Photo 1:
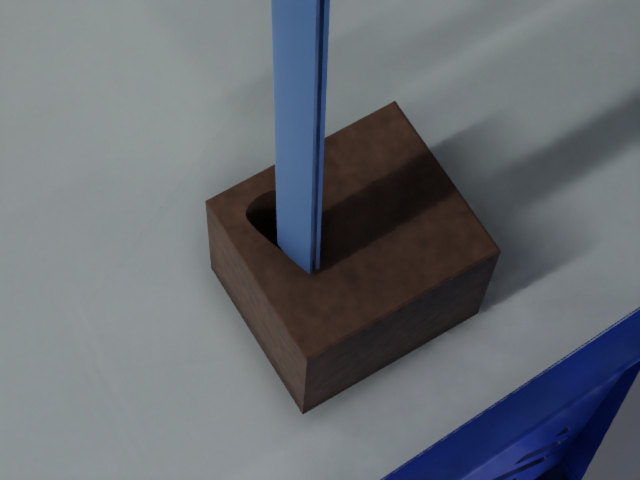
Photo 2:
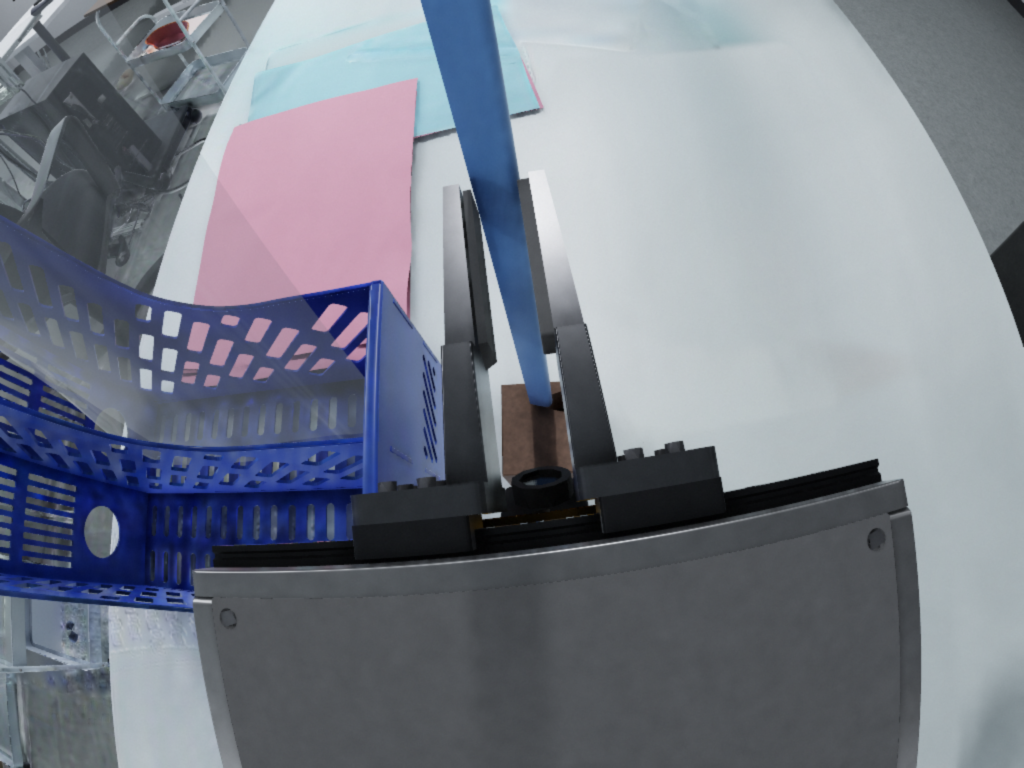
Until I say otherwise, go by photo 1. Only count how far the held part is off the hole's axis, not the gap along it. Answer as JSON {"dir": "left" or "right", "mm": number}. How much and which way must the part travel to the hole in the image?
{"dir": "left", "mm": 4.8}
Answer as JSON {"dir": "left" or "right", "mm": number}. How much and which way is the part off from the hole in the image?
{"dir": "right", "mm": 4.8}
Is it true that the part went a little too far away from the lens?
No
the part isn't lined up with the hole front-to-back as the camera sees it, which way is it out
forward, toward the camera
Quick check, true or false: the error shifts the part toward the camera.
True
